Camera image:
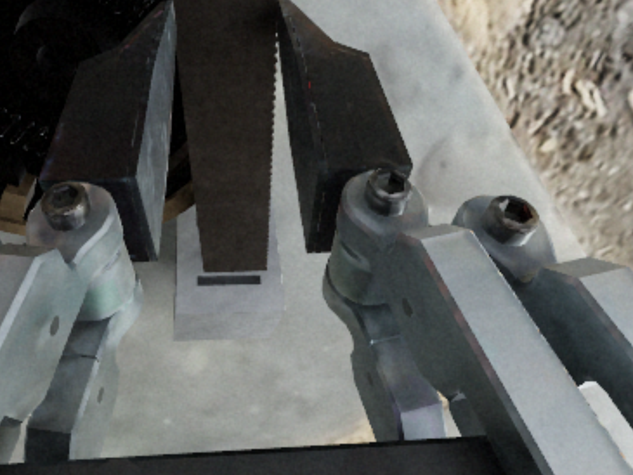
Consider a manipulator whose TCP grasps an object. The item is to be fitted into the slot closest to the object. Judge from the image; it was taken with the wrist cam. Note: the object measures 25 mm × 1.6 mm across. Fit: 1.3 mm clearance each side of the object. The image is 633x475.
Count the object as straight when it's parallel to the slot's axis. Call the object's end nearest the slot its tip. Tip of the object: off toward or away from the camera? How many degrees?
Toward, 7°
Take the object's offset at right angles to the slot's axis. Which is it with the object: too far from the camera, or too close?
Too close to the camera, 2.4 mm.
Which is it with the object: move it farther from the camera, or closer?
Move it farther from the camera, 2.4 mm.
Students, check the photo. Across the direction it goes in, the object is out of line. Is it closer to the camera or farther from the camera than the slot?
Closer
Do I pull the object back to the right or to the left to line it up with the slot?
left
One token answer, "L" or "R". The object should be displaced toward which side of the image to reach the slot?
L
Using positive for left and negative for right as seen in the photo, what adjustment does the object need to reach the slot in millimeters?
+1.3 mm
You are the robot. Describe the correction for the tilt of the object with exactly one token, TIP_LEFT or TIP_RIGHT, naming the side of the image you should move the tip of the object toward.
TIP_LEFT
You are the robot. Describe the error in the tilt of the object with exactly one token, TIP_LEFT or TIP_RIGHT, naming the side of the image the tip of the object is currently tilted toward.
TIP_RIGHT
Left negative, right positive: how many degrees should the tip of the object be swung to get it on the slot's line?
-10°
